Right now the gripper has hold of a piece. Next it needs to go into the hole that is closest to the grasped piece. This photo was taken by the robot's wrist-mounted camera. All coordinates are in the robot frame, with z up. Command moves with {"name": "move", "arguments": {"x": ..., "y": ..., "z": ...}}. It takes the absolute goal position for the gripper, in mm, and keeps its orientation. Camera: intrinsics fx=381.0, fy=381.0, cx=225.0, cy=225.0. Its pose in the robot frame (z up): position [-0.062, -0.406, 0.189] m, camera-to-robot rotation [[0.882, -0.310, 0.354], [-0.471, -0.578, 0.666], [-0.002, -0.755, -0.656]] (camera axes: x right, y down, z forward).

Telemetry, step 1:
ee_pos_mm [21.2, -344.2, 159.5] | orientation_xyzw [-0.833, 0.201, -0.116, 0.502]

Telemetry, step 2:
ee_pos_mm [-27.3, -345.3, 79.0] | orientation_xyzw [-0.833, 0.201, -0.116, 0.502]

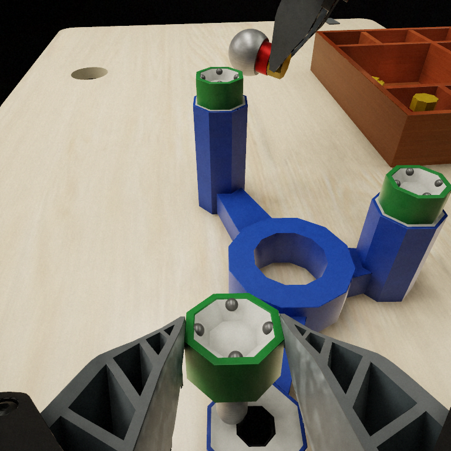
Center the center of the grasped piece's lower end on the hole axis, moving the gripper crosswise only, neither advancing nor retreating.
{"name": "move", "arguments": {"x": -21.2, "y": -352.4, "z": 79.0}}
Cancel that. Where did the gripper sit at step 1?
[21.2, -344.2, 159.5]
